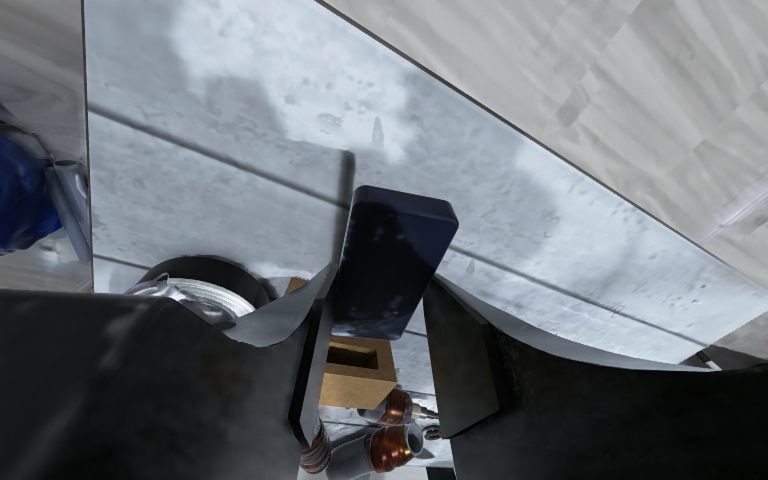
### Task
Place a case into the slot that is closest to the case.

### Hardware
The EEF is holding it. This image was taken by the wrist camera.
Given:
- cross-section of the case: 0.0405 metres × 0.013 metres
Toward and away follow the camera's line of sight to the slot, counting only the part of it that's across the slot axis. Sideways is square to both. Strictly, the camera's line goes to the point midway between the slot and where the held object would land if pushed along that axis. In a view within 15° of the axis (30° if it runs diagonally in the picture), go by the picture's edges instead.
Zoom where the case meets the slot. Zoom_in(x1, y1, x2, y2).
zoom_in(250, 160, 550, 460)
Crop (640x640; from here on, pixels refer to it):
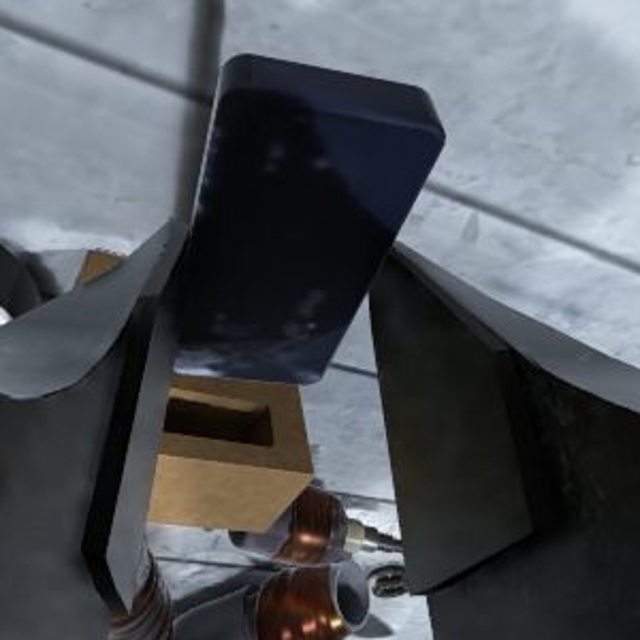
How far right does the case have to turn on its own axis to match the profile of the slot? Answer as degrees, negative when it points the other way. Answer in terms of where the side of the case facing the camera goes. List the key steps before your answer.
Across its leading end, its midline runs from (171, 352) to (312, 366)
Matched to the slot, that would run from (171, 356) to (311, 362)
So it's rolled about 4° left
Final answer: 4
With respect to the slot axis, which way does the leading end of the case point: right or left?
Right
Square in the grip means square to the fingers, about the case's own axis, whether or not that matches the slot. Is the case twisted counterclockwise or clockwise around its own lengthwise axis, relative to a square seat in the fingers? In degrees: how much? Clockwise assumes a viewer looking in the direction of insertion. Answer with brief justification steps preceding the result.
Across its leading end, its midline runs from (171, 352) to (312, 366)
Square in the fingers, that would run from (172, 351) to (312, 367)
So it's rolled about 1° counterclockwise
Final answer: Counterclockwise, 1°
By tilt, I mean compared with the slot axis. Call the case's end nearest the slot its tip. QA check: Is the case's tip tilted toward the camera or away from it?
The tip is tilted 13° away from the camera.
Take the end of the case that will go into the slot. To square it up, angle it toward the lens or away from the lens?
Toward the lens
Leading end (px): (243, 359)
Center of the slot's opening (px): (207, 415)
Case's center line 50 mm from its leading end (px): (288, 231)
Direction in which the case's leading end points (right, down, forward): [-0.24, 0.75, 0.62]
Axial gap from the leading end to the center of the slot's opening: 24.8 mm
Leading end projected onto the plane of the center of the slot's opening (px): (207, 413)
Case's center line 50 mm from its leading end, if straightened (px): (335, 222)
